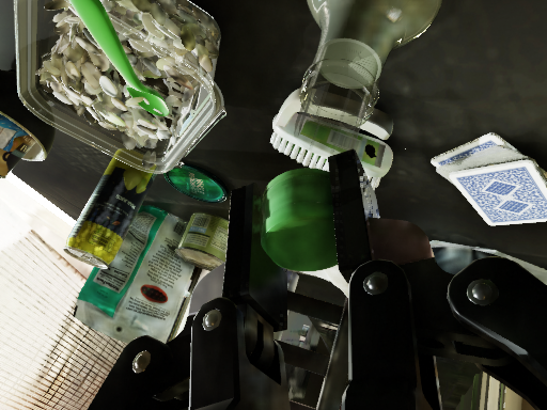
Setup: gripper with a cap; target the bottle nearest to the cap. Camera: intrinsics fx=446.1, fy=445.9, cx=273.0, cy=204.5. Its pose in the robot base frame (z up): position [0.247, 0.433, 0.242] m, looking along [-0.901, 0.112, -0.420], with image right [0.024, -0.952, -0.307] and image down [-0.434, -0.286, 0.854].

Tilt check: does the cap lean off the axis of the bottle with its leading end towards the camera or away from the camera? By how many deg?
away, 18°
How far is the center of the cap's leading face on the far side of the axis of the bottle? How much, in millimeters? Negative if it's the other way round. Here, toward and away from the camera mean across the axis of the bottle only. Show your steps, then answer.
Leading end at (305, 198), bottle at (324, 138)
Gap along the axis ≈ 20.5 mm
Pushed straight on, it lands at (324, 142)
Its miss has a component of 4.3 px away from the camera
Scale that way ≈ 1.88 px/mm
Offset = 4.3 / 1.88 = 2.3 mm
Answer: 2.3
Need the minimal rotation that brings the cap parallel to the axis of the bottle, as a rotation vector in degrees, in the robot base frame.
[-16, -16, 0]
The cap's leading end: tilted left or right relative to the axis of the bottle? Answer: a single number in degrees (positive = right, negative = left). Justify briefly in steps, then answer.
Leading end at (305, 198)
10 mm back along its center line: (307, 225)
If it were straight, that would be at (296, 228)
The difference has a component of 9.4 px right
At about 3.6 px/mm, that's 9.4 / 3.6 = 2.6 mm
Its back end leans asin(2.6 / 10) = 15° that way, so its leading end points left
Answer: -15
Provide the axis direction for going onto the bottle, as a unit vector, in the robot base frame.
[0.00, 0.00, -1.00]
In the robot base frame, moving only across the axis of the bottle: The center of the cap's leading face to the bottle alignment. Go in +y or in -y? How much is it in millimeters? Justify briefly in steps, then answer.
Move right ≈ -0.4 mm, along [-0.05, -1.00, 0.00]
Move away from the camera ≈ -2.3 mm, along [-1.00, 0.05, 0.00]
y: -0.4 × -1.0 + -2.3 × 0.05 = 0.3 mm
Answer: +y, 0.3 mm
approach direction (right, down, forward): [0.31, -0.85, 0.42]
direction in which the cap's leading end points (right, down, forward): [0.01, -0.75, 0.67]
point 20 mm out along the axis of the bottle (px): (306, 193)
